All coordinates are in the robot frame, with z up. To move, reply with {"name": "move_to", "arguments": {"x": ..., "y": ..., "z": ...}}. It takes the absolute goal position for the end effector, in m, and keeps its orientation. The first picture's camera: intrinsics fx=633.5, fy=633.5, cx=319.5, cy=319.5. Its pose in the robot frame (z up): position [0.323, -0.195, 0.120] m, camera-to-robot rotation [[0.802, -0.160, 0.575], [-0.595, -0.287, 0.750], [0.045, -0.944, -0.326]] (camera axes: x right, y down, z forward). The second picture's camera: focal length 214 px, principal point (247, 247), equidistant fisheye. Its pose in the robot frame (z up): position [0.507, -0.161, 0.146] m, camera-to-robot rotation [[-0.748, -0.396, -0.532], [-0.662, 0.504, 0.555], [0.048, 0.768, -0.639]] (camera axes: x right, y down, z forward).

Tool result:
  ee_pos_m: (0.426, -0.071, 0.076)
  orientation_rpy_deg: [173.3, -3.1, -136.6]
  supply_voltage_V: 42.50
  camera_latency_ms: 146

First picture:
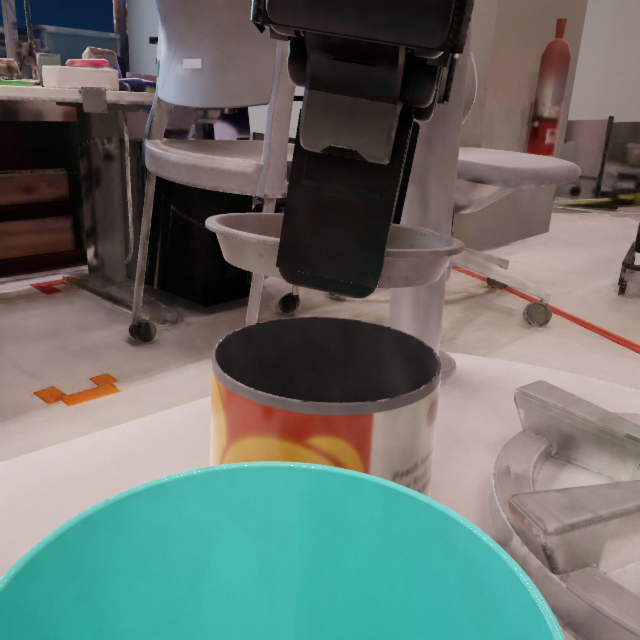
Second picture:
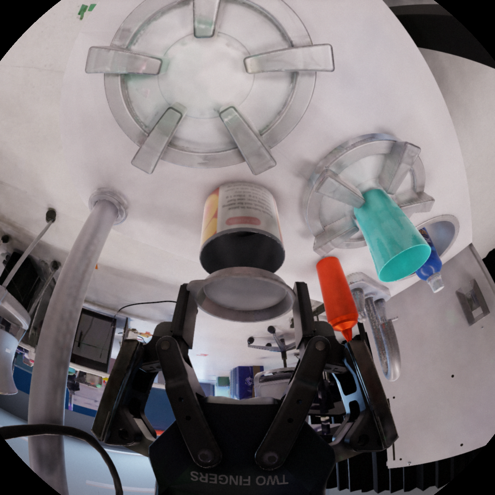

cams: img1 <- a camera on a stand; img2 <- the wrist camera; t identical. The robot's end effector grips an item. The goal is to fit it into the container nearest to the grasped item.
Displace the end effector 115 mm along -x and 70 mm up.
{"name": "move_to", "arguments": {"x": 0.311, "y": -0.071, "z": 0.146}}

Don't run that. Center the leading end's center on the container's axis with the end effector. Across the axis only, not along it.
{"name": "move_to", "arguments": {"x": 0.426, "y": -0.071, "z": 0.076}}
